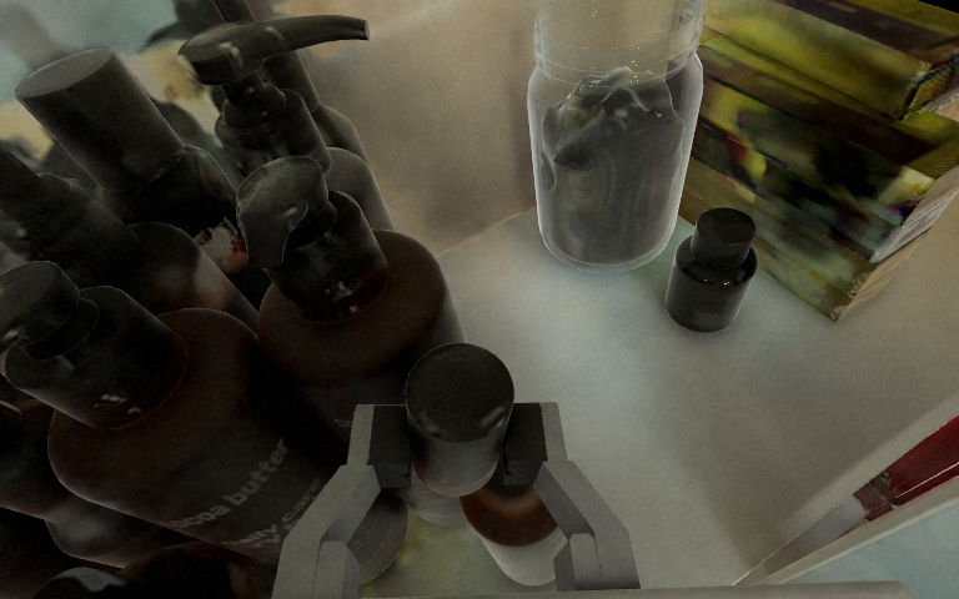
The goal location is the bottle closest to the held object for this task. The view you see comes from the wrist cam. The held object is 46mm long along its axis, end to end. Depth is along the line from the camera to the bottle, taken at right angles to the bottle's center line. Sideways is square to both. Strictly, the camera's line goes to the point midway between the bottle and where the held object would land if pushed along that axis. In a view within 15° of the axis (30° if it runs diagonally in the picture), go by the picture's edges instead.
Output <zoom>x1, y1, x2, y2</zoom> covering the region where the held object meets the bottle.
<zoom>310, 329, 580, 599</zoom>
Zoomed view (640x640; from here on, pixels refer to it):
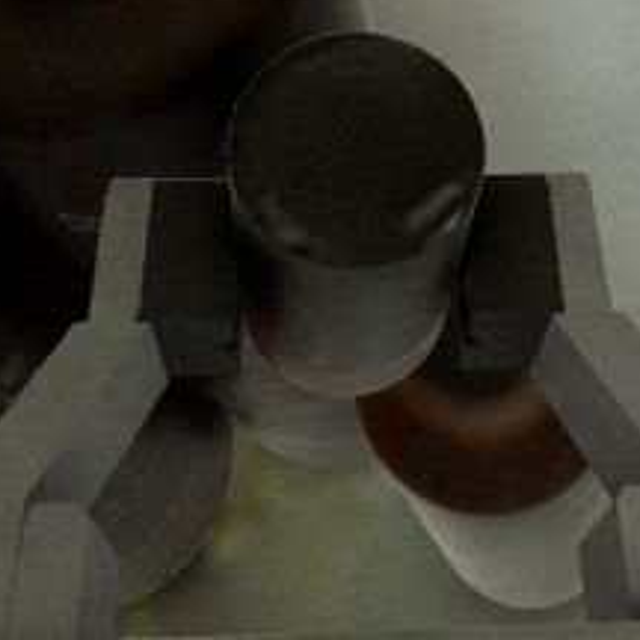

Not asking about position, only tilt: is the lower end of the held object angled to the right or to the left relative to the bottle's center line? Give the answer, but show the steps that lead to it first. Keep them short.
Lower end at [345, 294]
30 mm back along its center line: [352, 202]
If it were straight, that would be at [291, 199]
The difference has a component of 54.5 px to the right
At about 8.9 px/mm, that's 54.5 / 8.9 = 6.1 mm
Its upper end leans asin(6.1 / 30) = 12° that way, so its lower end points to the left
Final answer: Left

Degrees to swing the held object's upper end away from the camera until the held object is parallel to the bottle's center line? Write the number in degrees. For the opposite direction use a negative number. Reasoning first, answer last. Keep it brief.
Lower end at [345, 294]
30 mm back along its center line: [352, 202]
If it were straight, that would be at [291, 199]
The difference has a component of 26.1 px nearer to the camera
At about 7.89 px/mm, that's 26.1 / 7.89 = 3.3 mm
Its upper end leans asin(3.3 / 30) = 6° that way, so its lower end points further from the camera
Final answer: 6

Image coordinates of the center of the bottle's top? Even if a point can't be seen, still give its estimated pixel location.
[478, 352]

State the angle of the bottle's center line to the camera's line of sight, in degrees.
19 deg

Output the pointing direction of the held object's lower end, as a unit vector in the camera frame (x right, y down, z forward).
[-0.07, 0.60, 0.79]

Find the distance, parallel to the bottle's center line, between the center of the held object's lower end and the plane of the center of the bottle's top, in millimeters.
30.5 mm

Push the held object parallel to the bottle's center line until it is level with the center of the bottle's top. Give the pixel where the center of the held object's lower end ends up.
[385, 364]
